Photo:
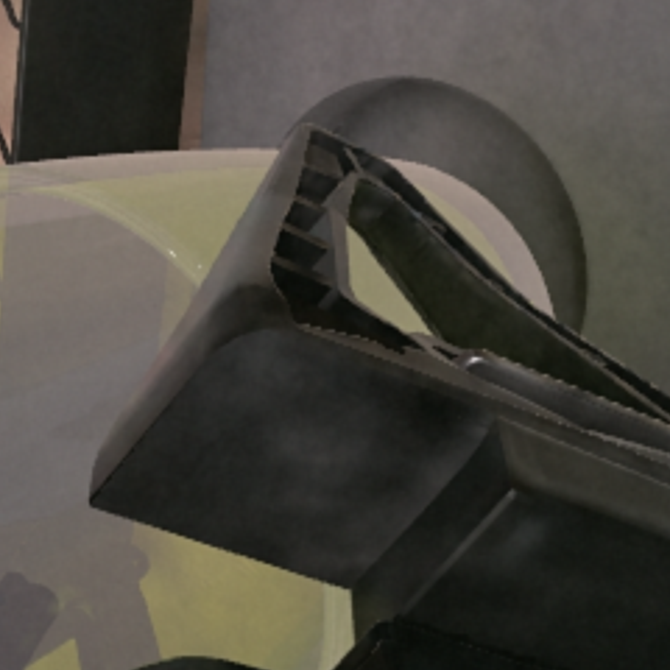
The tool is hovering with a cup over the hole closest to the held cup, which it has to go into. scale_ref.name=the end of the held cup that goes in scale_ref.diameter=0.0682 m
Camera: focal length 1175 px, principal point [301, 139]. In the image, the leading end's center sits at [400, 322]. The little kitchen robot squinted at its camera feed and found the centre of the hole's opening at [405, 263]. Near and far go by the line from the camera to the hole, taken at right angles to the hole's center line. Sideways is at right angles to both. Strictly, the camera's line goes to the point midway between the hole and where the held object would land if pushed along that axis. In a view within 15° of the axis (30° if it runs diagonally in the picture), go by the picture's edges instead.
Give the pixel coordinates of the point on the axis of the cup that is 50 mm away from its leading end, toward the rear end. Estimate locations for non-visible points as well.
[243, 408]
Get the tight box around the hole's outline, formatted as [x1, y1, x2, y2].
[251, 77, 586, 448]
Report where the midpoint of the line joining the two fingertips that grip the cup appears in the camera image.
[197, 371]
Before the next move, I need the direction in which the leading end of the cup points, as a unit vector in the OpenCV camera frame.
[0.54, -0.12, 0.84]
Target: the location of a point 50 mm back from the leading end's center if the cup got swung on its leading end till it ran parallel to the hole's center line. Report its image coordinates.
[242, 400]
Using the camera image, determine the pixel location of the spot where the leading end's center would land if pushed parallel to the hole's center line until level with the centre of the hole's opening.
[410, 318]
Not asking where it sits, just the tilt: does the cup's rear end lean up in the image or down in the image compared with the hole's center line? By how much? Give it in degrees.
Down, 1°
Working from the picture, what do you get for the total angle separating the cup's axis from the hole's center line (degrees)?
1°
